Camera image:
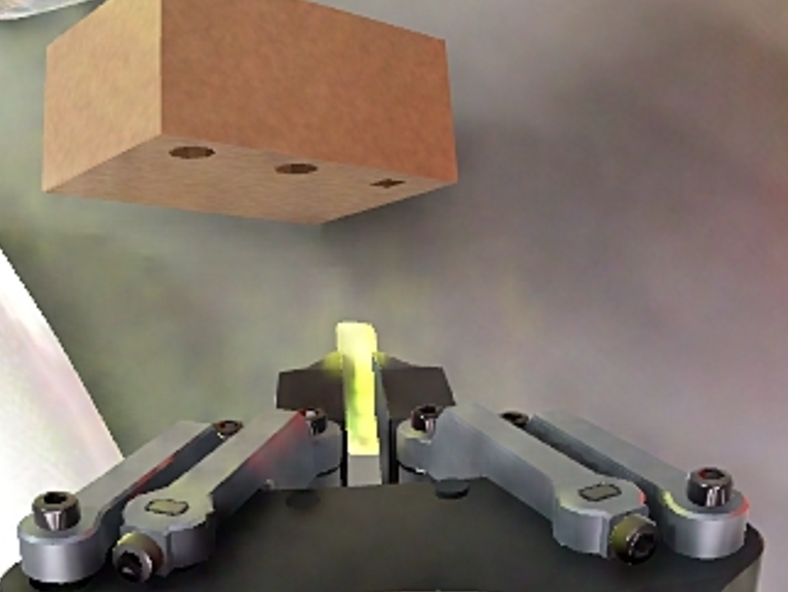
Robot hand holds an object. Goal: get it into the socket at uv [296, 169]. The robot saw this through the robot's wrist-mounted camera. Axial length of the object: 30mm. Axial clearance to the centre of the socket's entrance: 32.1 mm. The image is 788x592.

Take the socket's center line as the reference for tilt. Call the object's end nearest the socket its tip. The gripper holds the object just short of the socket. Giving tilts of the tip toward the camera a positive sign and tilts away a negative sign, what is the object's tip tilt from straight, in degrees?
-8°

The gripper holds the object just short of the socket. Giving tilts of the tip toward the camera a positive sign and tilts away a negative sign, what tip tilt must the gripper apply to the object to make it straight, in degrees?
+8°

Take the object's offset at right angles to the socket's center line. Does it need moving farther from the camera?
No.

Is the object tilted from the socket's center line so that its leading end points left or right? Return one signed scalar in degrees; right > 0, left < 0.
1

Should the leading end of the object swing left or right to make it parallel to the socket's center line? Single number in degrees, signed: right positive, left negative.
-1
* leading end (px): [354, 322]
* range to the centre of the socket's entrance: 22.3 cm
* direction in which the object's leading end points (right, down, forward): [-0.02, -0.92, 0.39]
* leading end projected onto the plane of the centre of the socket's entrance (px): [347, 182]
